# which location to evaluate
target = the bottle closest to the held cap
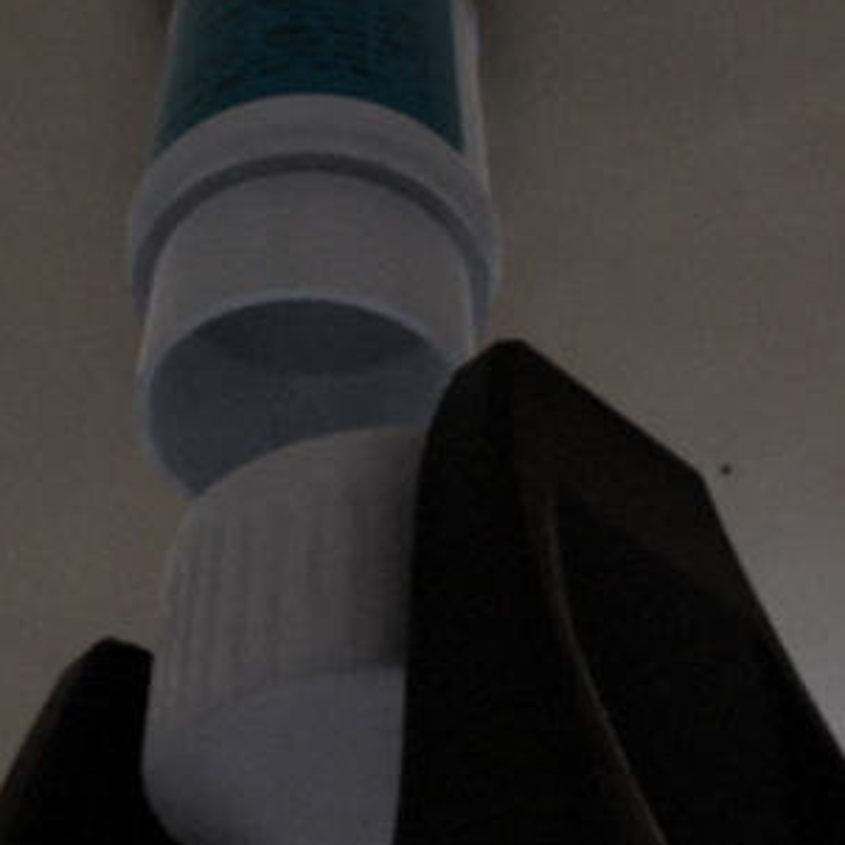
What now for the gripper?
Tilt the held cap's back end 4° closer to the camera, pivoting on its leading end. Shift the held cap 8.1 mm left and 4.4 mm farther from the camera. Then guide it straight on.
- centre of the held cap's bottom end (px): [403, 578]
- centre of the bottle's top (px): [306, 421]
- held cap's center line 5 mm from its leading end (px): [403, 634]
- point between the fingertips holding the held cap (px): [378, 592]
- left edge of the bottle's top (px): [130, 419]
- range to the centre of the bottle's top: 13.0 cm
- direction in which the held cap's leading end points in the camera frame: [-0.01, -0.70, 0.72]
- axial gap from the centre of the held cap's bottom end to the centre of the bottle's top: 21.2 mm
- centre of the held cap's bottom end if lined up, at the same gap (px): [297, 614]
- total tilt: 4°
